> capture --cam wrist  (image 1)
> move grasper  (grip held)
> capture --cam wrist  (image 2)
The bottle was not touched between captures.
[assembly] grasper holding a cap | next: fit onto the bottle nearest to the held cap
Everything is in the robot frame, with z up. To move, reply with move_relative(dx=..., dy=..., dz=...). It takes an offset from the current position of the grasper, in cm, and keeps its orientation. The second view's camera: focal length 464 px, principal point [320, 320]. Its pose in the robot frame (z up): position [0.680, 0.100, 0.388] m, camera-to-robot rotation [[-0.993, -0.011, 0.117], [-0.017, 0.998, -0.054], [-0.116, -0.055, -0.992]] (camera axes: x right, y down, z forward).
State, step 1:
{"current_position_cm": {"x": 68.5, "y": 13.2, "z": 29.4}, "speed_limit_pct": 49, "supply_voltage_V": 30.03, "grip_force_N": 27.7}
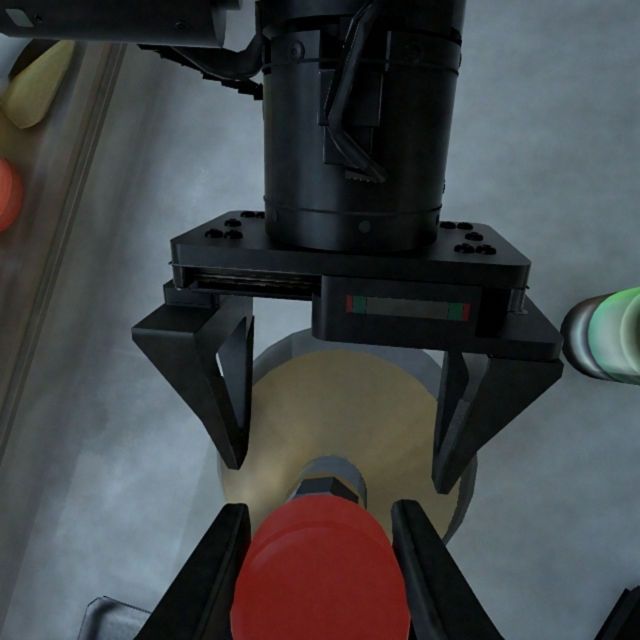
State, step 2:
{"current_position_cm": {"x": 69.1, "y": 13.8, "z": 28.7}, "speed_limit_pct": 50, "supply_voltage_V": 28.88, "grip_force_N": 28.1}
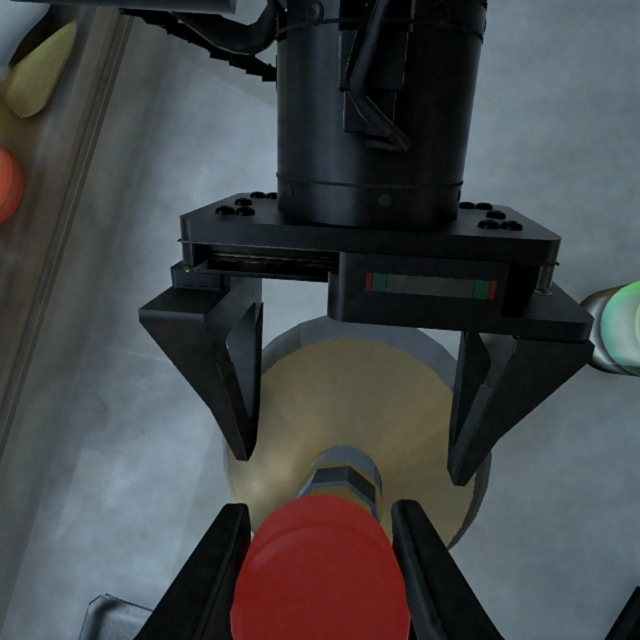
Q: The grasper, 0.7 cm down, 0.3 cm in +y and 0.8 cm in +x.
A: move_relative(dx=0.8, dy=0.3, dz=-0.7)

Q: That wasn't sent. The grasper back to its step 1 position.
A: move_relative(dx=-0.6, dy=-0.6, dz=0.7)

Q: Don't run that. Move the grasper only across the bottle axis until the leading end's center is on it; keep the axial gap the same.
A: move_relative(dx=0.0, dy=0.3, dz=0.0)
